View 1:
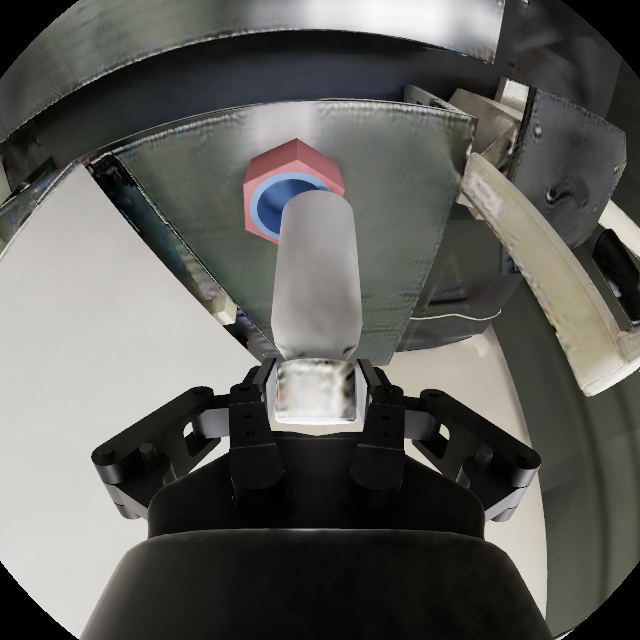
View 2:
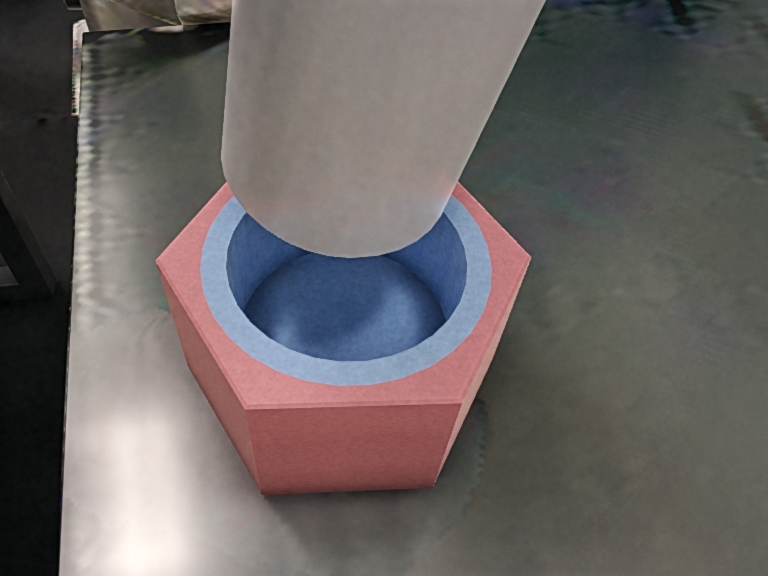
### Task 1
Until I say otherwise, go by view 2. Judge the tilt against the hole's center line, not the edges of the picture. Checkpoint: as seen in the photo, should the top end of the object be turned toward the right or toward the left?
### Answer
left
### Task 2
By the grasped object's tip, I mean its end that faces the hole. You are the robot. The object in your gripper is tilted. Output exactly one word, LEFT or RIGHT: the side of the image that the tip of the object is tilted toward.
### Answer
LEFT
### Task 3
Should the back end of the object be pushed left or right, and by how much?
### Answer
Left, 10°
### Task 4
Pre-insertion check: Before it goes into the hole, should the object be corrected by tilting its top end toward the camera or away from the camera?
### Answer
Its top end should be tilted 3° away from the camera.
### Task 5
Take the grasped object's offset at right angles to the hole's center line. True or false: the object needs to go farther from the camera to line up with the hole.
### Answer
False
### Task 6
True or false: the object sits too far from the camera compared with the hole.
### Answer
True
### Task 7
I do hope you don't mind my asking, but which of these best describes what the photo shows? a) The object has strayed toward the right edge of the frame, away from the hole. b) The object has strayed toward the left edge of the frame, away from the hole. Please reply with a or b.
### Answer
b
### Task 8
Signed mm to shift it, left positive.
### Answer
-3.5 mm
